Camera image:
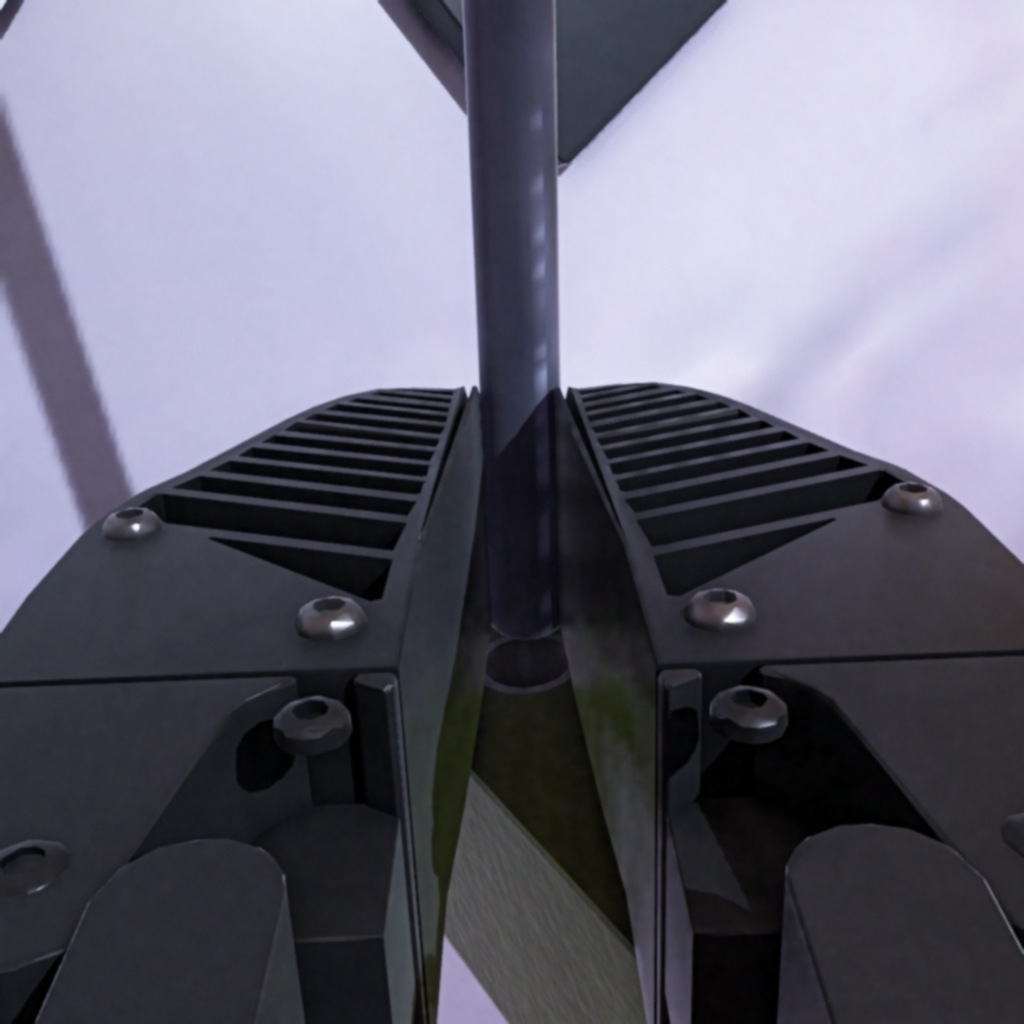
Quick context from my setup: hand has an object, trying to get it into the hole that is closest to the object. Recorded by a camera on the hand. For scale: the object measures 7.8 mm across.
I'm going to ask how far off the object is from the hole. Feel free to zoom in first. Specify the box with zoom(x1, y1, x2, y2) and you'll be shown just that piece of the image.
zoom(370, 360, 750, 740)
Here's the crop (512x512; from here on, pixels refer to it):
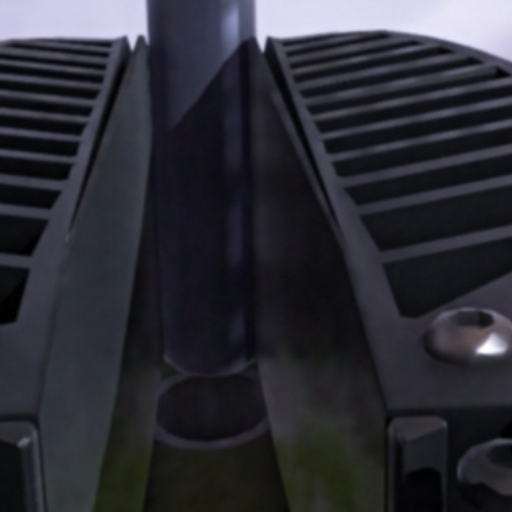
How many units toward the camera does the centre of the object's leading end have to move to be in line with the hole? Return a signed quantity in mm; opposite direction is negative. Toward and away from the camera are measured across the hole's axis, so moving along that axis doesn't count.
4
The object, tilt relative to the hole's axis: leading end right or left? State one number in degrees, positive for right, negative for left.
-5
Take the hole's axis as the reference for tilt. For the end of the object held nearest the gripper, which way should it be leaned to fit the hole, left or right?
left
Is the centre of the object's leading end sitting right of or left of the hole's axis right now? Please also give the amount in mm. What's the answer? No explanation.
0 mm
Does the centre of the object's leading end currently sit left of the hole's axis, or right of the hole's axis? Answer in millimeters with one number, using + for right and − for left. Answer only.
0
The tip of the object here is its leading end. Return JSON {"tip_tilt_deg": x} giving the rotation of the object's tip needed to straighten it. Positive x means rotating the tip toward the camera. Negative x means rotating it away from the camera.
{"tip_tilt_deg": -3}
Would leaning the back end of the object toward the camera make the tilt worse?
No
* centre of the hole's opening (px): (212, 405)
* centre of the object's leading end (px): (211, 356)
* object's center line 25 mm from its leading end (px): (202, 59)
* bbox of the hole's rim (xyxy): [154, 372, 270, 441]
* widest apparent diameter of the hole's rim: 118 px
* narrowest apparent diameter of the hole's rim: 67 px
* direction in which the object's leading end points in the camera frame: [0.03, 0.91, 0.41]
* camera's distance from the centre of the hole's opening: 12.2 cm
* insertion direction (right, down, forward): [0.11, 0.88, 0.46]
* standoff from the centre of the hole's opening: 2 mm
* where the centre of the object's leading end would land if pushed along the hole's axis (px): (213, 373)
